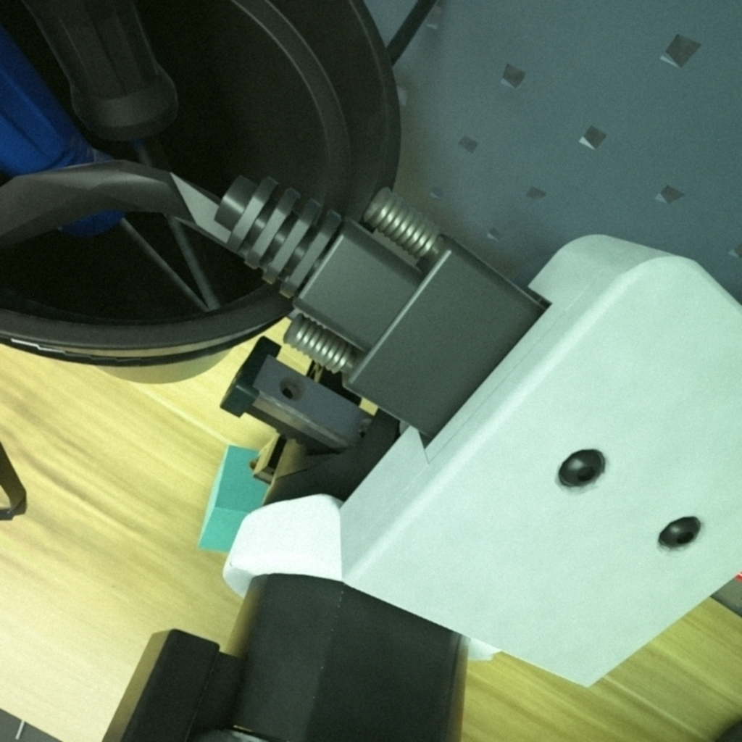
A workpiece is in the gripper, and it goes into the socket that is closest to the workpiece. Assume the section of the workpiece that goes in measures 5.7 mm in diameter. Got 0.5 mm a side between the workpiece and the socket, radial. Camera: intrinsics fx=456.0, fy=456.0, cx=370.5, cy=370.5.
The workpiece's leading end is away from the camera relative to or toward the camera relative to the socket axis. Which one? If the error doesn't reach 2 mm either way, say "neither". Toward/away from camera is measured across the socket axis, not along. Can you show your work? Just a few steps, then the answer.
Leading end at (256, 460), socket at (255, 465)
Gap along the axis ≈ 4.0 mm
Pushed straight in, it lands at (255, 464)
Its miss has a component of 0.7 px away from the camera
Scale that way ≈ 1.49 px/mm
Offset = 0.7 / 1.49 = 0.5 mm
Answer: neither
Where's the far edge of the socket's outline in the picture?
(257, 460)
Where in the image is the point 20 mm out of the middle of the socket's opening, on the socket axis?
(264, 446)
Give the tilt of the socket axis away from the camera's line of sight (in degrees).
34 deg
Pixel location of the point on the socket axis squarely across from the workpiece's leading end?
(257, 461)
